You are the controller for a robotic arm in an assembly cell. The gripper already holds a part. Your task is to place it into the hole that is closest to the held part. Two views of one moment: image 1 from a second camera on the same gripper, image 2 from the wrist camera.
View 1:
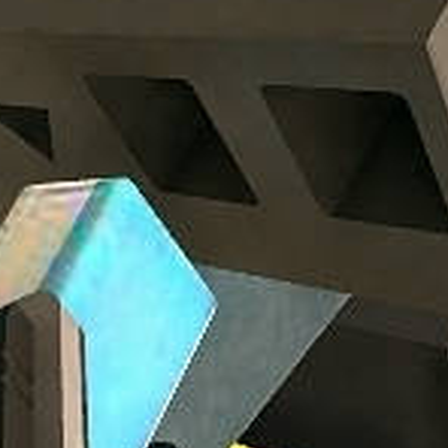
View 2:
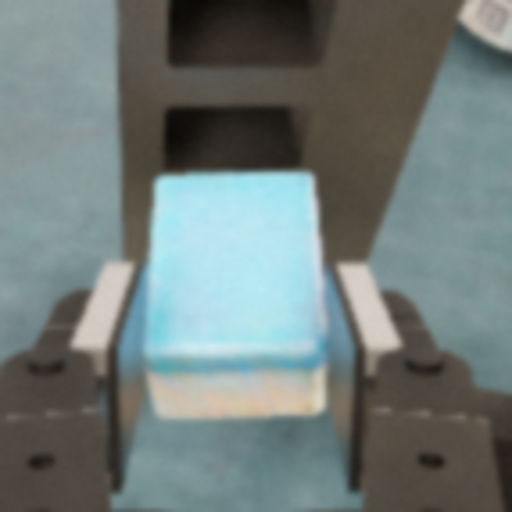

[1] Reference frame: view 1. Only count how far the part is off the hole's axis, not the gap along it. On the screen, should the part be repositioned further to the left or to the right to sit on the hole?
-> It should be repositioned further to the left.

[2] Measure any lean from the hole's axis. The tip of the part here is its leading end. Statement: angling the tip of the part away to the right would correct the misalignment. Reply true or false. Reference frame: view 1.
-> true

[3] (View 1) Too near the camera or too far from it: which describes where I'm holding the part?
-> Too near the camera.

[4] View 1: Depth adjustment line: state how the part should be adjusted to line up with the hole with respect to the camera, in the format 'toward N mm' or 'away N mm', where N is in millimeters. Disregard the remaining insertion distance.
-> away 4 mm

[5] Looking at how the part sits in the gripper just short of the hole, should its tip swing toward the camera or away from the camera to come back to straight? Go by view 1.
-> Its tip should swing 8° toward the camera.

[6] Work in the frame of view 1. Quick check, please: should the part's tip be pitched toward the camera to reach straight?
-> Yes

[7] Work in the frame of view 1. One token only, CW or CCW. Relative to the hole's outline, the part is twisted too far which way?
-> CCW

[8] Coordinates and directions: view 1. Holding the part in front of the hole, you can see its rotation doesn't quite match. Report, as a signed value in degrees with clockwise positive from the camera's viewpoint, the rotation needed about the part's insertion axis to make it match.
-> +7 degrees

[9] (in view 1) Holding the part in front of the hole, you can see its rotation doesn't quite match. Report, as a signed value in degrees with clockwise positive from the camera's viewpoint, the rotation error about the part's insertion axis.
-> -7 degrees
